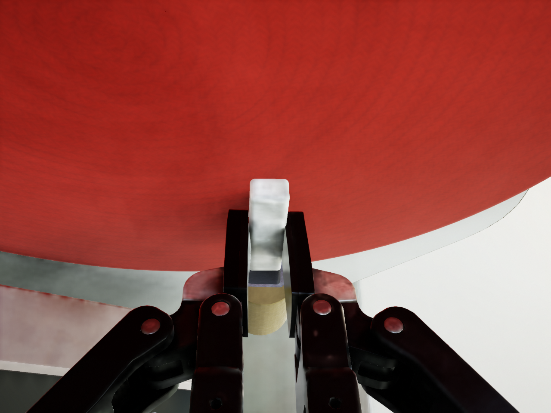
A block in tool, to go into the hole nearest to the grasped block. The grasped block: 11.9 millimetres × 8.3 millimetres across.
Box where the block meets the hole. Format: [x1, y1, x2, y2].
[170, 200, 300, 330]
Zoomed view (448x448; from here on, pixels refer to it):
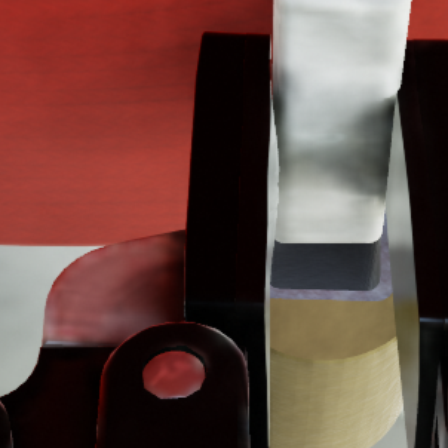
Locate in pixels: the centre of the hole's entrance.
(323, 250)
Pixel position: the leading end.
(325, 213)
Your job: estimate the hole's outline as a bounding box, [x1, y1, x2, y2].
[264, 209, 380, 291]
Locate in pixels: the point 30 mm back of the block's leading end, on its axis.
(336, 66)
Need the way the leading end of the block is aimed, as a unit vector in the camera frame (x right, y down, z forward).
[-0.05, 0.55, 0.83]
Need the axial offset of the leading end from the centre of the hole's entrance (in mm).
18.6 mm
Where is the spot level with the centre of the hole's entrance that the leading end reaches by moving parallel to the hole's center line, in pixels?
(319, 275)
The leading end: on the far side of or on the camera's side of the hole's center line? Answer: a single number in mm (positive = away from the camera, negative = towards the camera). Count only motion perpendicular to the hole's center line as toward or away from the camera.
-3.2
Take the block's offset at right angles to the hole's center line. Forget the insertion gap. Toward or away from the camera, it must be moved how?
Away from the camera
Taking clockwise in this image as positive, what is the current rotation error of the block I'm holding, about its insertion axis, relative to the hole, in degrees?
-2°
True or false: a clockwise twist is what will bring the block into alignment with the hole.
True
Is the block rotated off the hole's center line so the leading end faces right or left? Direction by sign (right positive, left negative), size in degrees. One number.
1
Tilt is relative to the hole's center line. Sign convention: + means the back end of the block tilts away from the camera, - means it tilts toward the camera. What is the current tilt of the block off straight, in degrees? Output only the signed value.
+5
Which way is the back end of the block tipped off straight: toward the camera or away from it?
The back end is tipped away from the camera.
